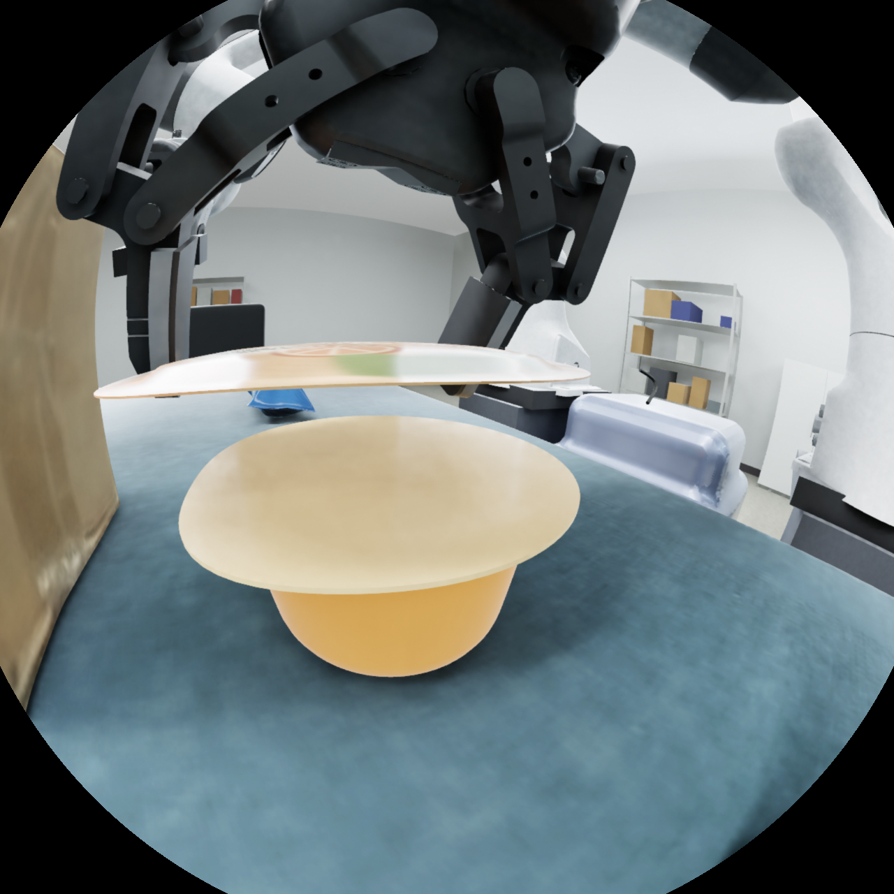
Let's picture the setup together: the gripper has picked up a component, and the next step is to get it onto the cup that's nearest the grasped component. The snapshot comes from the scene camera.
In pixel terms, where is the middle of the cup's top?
[381, 461]
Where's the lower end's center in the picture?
[350, 356]
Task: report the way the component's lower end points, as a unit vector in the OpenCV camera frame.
[-0.05, 0.95, 0.31]
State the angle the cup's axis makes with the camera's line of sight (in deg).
69
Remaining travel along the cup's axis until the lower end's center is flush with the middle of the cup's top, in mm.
25 mm
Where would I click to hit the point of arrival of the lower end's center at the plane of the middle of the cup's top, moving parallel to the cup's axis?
[350, 469]
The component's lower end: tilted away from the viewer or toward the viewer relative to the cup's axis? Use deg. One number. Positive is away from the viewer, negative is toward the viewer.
0
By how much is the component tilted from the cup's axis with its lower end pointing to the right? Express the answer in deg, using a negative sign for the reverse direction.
2
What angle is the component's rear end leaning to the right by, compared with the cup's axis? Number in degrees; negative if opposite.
-2
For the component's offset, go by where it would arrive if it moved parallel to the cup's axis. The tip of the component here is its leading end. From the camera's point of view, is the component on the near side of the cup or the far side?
The near side.
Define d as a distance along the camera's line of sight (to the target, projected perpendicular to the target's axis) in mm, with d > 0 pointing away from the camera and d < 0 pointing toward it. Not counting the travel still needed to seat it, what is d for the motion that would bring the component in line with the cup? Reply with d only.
5
